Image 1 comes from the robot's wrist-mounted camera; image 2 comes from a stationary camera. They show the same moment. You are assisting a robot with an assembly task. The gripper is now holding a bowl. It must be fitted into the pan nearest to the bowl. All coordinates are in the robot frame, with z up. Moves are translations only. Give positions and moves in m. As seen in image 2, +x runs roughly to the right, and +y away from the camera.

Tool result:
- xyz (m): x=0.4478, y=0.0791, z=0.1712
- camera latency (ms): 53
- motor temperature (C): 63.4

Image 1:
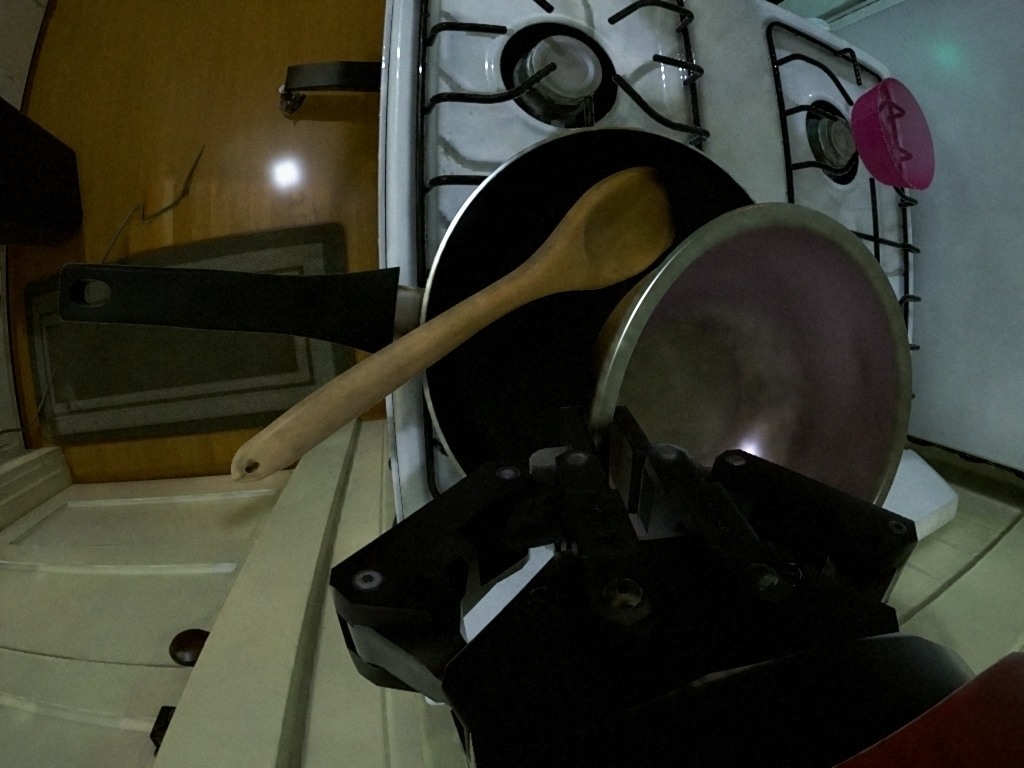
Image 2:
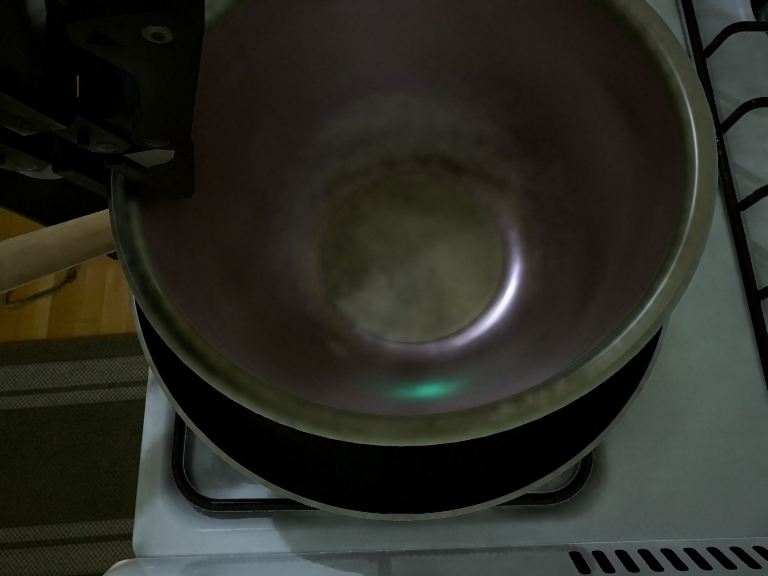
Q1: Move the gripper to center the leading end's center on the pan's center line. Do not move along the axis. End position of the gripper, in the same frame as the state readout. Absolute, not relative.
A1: x=0.4409, y=0.1041, z=0.1712

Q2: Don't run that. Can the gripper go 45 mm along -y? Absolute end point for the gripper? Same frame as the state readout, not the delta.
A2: x=0.4478, y=0.0341, z=0.1712
